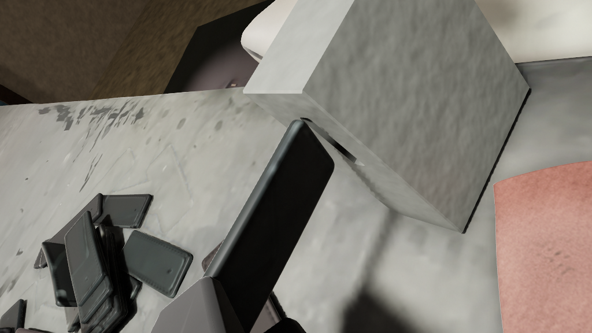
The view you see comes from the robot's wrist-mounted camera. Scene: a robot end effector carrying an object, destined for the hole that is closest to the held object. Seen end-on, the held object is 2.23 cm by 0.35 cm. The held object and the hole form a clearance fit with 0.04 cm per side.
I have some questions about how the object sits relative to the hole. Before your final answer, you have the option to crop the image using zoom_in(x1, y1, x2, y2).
zoom_in(140, 20, 420, 300)
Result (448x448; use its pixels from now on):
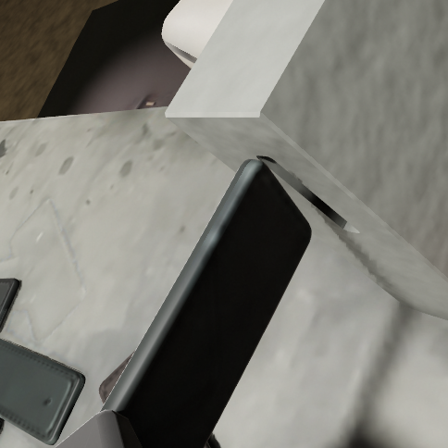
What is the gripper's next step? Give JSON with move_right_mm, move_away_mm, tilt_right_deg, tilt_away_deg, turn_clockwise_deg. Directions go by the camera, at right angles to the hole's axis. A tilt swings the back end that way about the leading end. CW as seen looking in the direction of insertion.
{"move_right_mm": 3.7, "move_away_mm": 4.3, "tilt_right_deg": 0, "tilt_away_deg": 5, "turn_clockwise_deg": -19}
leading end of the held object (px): [284, 193]
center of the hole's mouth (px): [310, 196]
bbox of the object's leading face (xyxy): [249, 153, 315, 228]
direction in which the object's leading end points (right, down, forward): [0.47, -0.84, 0.27]
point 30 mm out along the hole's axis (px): [218, 364]
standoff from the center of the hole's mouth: 2.8 mm
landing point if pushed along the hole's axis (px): [292, 178]
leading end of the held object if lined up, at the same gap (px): [301, 211]
